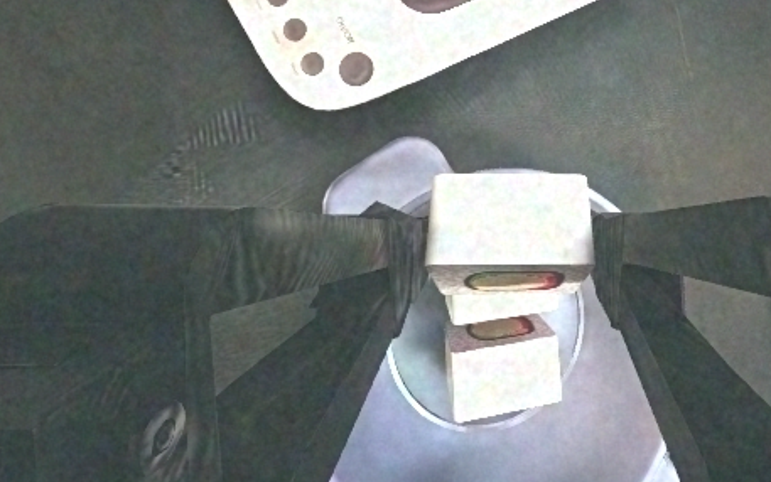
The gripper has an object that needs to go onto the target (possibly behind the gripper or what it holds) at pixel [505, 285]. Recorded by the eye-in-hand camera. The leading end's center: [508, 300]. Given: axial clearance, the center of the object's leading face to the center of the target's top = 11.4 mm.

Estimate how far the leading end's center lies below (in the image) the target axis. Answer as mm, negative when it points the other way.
2
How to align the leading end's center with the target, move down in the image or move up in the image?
Up
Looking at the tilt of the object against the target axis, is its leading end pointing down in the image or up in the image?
Down
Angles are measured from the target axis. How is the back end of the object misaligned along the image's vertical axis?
Tilted up
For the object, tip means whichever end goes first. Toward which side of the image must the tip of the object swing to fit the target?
Left
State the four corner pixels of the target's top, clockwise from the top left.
[451, 259], [551, 247], [557, 310], [454, 327]
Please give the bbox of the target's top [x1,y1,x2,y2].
[451, 247, 557, 327]
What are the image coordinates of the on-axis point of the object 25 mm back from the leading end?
[510, 286]
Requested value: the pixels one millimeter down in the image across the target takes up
3.0
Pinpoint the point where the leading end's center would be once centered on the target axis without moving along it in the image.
[512, 293]
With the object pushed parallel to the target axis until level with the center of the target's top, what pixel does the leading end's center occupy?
[501, 292]
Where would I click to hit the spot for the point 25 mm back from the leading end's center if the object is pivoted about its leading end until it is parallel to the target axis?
[529, 324]
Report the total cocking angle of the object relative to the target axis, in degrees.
25
